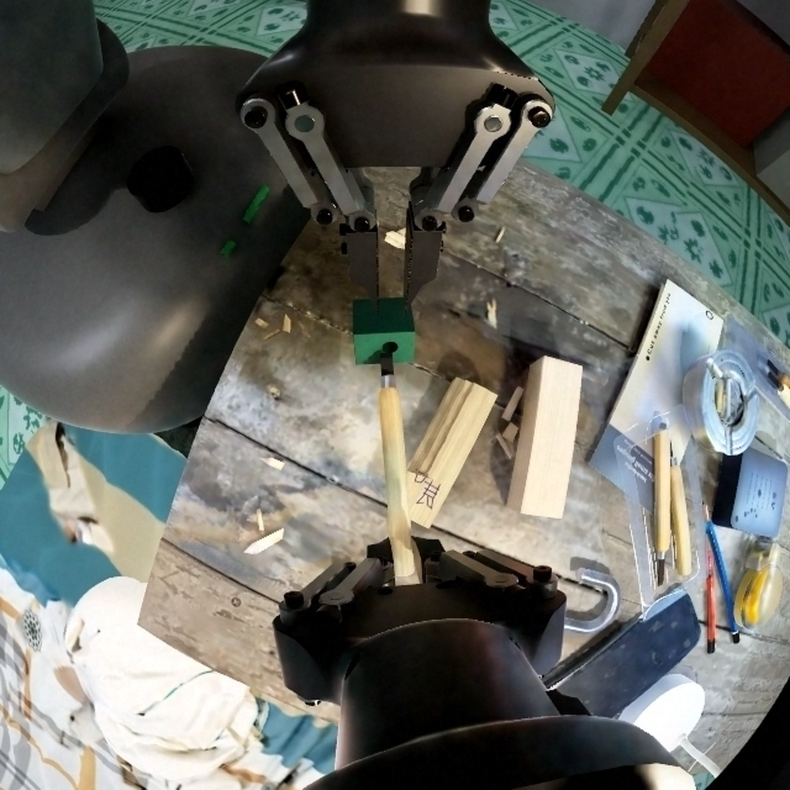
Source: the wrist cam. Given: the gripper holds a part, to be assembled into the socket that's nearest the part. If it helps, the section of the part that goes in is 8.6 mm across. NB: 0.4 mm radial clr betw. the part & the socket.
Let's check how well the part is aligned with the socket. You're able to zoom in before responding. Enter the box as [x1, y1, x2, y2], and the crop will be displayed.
[310, 300, 440, 430]
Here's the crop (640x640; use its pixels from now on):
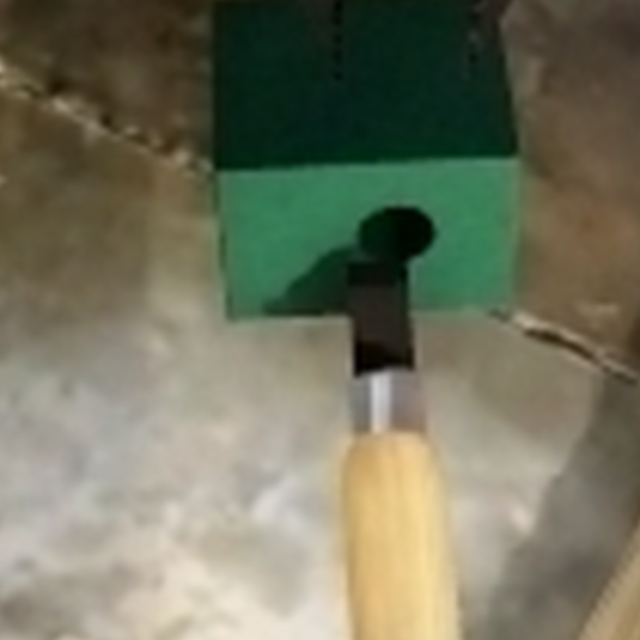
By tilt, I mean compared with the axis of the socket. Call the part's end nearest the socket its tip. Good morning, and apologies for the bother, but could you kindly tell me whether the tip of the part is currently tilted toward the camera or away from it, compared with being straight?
Toward
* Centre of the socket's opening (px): [396, 234]
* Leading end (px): [376, 260]
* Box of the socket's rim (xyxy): [356, 206, 436, 262]
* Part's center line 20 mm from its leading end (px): [389, 432]
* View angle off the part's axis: 78.0°
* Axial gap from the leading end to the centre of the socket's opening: 3.9 mm
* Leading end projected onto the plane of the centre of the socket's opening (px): [374, 236]
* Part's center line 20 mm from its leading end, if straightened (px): [387, 393]
